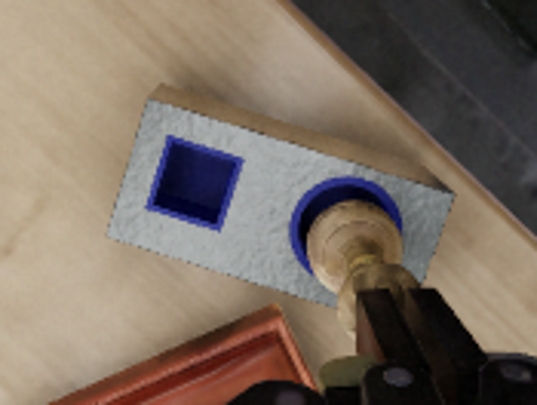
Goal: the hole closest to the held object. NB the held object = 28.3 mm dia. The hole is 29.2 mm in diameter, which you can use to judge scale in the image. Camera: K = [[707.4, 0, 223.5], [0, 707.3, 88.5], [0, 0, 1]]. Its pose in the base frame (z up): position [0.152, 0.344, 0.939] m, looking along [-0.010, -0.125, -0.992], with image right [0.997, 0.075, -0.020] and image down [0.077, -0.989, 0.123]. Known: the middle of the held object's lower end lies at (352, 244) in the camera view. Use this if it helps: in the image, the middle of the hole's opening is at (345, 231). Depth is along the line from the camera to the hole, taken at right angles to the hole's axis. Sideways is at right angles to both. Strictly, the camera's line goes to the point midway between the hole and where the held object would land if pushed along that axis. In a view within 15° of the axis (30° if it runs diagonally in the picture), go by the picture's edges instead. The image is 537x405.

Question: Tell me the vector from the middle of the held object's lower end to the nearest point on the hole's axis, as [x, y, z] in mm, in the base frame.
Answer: [-2.1, 3.3, 0.0]

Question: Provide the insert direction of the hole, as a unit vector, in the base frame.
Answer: [0.00, 0.00, -1.00]

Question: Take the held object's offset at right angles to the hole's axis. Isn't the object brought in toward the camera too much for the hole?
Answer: No

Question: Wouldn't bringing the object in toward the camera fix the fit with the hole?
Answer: Yes
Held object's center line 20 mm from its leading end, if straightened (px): (364, 268)
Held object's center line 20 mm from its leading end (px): (364, 269)

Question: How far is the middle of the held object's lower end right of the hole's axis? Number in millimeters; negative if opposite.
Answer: +0.2
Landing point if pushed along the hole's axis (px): (351, 242)
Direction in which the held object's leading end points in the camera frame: [0.01, -0.14, 0.99]
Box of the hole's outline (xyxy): [298, 185, 393, 276]

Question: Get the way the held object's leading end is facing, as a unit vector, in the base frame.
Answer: [-0.01, 0.01, -1.00]
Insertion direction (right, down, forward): [0.02, -0.12, 0.99]
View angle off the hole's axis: 20.2°
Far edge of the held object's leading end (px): (371, 283)
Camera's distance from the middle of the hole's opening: 22.5 cm
